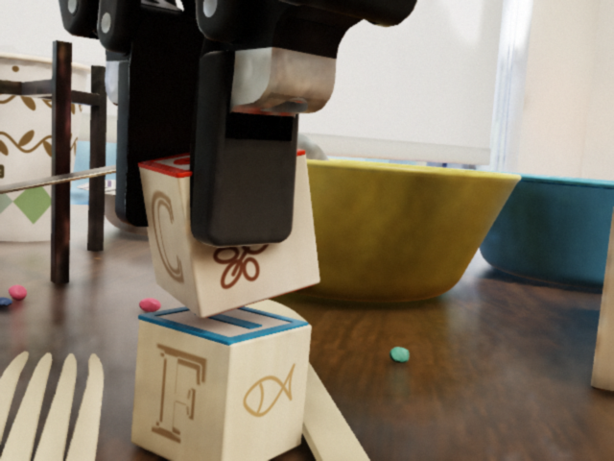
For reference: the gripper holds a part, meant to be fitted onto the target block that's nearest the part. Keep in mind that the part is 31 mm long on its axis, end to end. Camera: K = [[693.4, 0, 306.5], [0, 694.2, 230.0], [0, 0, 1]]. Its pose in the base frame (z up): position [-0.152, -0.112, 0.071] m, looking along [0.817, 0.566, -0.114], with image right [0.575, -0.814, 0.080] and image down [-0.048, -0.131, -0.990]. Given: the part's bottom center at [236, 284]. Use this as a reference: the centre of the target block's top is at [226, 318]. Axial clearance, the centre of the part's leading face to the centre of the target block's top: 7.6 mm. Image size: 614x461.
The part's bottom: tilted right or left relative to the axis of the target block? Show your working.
Bottom at [236, 284]
10 mm back along its center line: [230, 243]
If it were straight, that would be at [239, 242]
The difference has a component of 8.3 px left
At about 4.36 px/mm, that's 8.3 / 4.36 = 1.9 mm
Its back end leans asin(1.9 / 10) = 11° that way, so its bottom points right
Final answer: Right
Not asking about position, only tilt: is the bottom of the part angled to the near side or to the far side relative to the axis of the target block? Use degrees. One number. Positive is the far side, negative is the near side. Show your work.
If it were straight, the part would be seen about 79° from end-on
It's seen about 70° from end-on
Its back end leans 79 - 70 = 9° to the near side, so its bottom points to the far side
Final answer: 9
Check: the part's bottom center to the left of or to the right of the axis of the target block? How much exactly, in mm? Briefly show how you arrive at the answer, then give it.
Bottom at [236, 284], target block at [226, 318]
Gap along the axis ≈ 7.6 mm
Pushed straight on, it lands at [233, 316]
Its miss has a component of 7.6 px right
Scale that way ≈ 4.31 px/mm
Offset = 7.6 / 4.31 = 1.8 mm
Final answer: Right, 1.8 mm
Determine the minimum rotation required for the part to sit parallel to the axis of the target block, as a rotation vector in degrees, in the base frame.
[3, 14, 0]
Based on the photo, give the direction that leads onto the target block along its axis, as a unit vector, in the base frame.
[0.00, 0.00, -1.00]
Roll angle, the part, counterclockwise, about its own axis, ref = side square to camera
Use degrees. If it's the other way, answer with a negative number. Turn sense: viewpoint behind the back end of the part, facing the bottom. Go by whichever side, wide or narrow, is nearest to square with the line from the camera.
23
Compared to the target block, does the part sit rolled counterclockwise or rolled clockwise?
Clockwise
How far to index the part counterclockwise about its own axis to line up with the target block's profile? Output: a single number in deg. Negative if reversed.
24
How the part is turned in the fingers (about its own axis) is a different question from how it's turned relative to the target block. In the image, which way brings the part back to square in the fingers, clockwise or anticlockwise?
anticlockwise
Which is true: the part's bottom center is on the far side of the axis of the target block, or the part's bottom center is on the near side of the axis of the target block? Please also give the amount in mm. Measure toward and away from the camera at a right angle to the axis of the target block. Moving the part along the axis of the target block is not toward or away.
Far side, 2.0 mm
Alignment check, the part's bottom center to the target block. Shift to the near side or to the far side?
Near side
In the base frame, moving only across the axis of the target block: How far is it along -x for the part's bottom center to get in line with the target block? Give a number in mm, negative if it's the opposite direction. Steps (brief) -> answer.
Move right ≈ -1.8 mm, along [0.65, -0.76, 0.00]
Move to the far side ≈ -2.0 mm, along [0.76, 0.65, 0.00]
x: -1.8 × 0.65 + -2.0 × 0.76 = -2.7 mm
Final answer: 2.7
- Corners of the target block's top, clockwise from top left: [136, 314], [220, 298], [312, 321], [233, 343]
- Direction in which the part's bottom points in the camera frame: [0.10, 0.96, 0.27]
